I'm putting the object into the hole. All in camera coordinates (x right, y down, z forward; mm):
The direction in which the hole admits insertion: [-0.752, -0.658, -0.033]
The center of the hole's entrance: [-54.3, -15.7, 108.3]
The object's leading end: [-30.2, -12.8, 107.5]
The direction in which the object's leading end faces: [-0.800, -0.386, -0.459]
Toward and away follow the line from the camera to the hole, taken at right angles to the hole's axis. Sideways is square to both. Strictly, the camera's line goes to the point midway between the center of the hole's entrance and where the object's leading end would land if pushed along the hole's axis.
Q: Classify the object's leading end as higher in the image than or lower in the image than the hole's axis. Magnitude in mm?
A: higher, 13.3 mm

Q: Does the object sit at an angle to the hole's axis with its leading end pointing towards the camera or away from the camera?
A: towards

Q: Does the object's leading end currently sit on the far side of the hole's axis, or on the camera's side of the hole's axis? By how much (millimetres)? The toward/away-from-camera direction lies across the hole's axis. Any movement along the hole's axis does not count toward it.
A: camera's side, 3.5 mm

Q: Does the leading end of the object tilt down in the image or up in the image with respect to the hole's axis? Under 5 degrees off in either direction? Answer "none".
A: down
